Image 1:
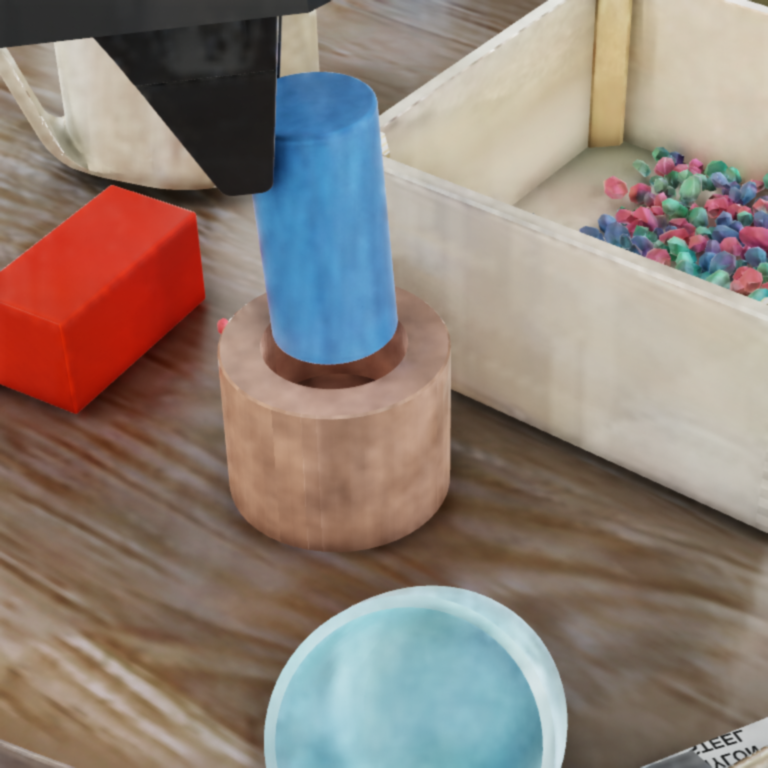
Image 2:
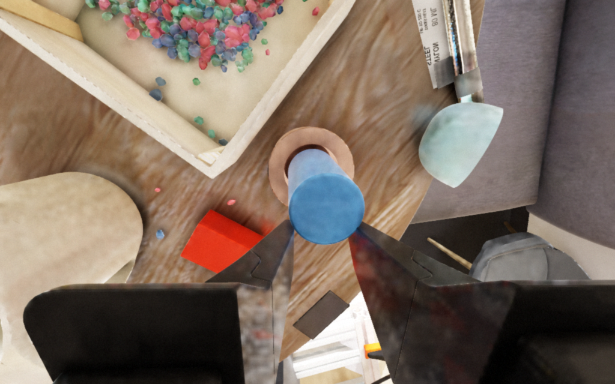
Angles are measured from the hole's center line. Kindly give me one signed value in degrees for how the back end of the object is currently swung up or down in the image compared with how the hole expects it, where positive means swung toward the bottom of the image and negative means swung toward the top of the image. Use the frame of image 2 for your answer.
+3°
